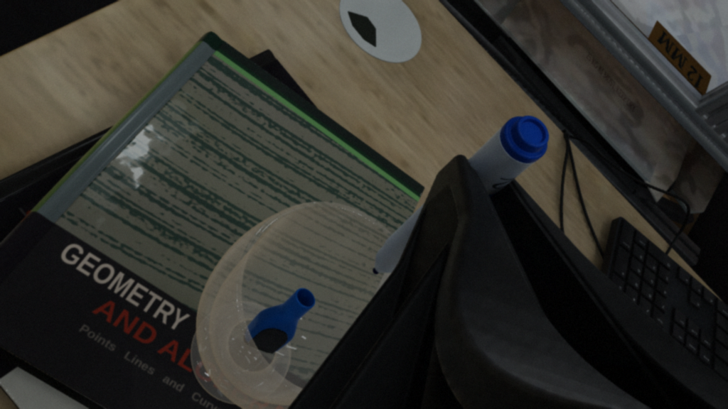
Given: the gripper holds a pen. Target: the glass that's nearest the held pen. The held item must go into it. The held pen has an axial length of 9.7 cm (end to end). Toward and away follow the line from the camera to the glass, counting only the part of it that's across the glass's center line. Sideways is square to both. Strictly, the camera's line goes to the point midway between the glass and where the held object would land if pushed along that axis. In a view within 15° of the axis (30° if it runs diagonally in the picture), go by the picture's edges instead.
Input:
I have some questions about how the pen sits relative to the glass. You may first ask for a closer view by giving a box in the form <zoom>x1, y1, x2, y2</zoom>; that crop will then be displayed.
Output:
<zoom>180, 89, 500, 409</zoom>
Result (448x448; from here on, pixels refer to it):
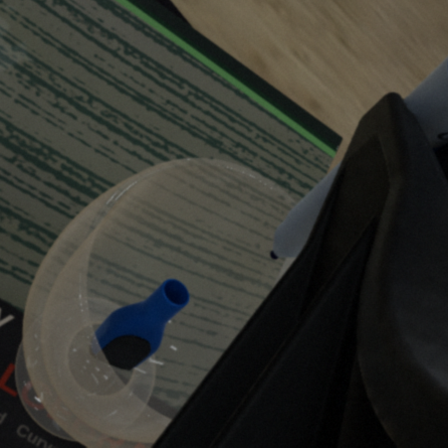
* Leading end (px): (273, 255)
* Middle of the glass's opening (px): (219, 289)
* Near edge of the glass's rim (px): (105, 357)
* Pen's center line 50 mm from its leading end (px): (359, 179)
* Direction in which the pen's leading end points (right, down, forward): [-0.31, 0.39, 0.86]
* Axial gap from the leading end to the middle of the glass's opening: 30 mm
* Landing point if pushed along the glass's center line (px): (222, 286)

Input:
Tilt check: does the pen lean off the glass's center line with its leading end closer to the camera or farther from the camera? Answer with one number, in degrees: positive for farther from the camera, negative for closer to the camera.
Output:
7

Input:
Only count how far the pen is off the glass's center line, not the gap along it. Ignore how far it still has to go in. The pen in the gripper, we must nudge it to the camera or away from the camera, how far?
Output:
To the camera, 1 mm.

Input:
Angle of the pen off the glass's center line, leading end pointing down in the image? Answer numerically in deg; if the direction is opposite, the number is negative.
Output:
5

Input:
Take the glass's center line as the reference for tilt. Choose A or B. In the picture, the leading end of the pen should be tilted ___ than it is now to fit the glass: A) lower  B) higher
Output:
B
